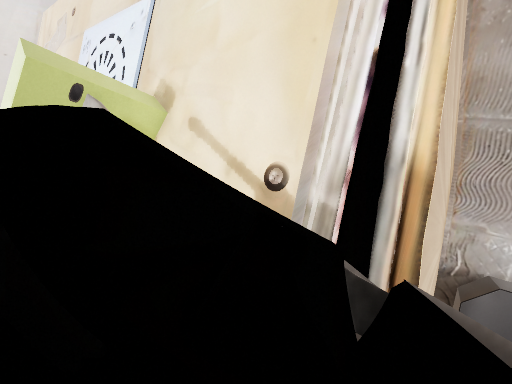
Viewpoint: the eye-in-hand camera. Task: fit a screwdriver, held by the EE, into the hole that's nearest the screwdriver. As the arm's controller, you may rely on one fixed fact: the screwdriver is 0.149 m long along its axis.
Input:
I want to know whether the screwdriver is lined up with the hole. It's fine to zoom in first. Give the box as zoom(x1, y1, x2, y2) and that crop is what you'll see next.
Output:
zoom(30, 40, 130, 140)
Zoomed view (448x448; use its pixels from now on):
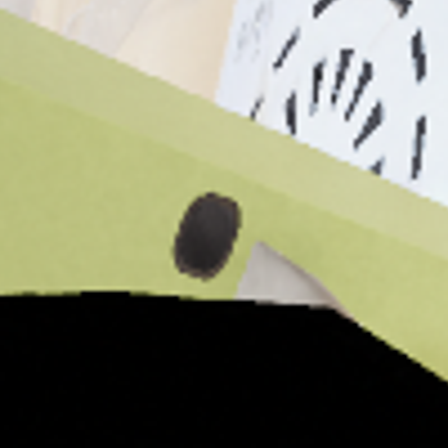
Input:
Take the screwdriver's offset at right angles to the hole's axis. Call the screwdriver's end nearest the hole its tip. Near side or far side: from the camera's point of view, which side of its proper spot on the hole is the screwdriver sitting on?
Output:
Near side
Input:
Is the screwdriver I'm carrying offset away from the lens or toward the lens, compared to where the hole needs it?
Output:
It's offset toward the lens.
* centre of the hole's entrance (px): (206, 236)
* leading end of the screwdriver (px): (249, 270)
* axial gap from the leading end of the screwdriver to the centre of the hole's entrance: 24 mm
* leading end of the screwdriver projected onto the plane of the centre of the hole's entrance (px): (203, 181)
